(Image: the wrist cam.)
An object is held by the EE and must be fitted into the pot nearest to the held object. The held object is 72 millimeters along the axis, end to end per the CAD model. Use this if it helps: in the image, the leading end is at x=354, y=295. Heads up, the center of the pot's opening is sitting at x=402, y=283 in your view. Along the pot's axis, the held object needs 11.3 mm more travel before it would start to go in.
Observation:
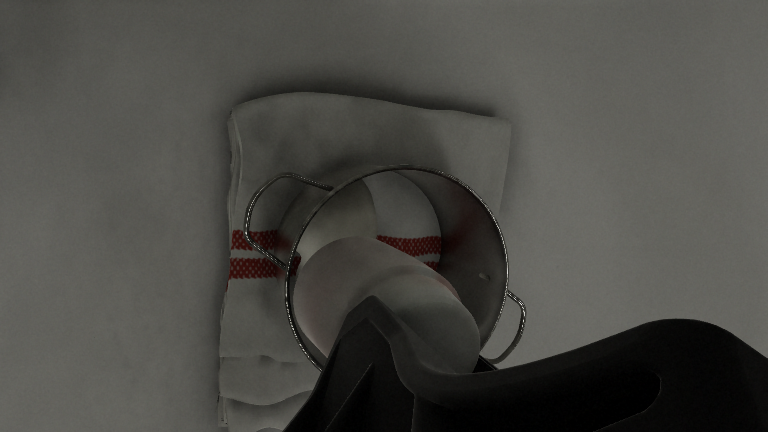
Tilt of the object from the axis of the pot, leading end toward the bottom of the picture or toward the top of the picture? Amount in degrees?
up, 2°
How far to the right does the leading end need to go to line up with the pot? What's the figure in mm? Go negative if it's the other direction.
23.1
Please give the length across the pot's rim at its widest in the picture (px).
228 px
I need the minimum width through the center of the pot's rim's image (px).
208 px
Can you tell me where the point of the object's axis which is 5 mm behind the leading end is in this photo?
x=357, y=299
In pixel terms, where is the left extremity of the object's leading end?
x=292, y=300
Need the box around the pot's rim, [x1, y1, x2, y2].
[290, 170, 503, 393]
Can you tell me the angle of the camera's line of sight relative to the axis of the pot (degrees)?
24°
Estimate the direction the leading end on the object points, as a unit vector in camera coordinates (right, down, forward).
[-0.28, -0.15, 0.95]
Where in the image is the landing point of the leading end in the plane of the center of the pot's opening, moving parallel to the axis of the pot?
x=346, y=288
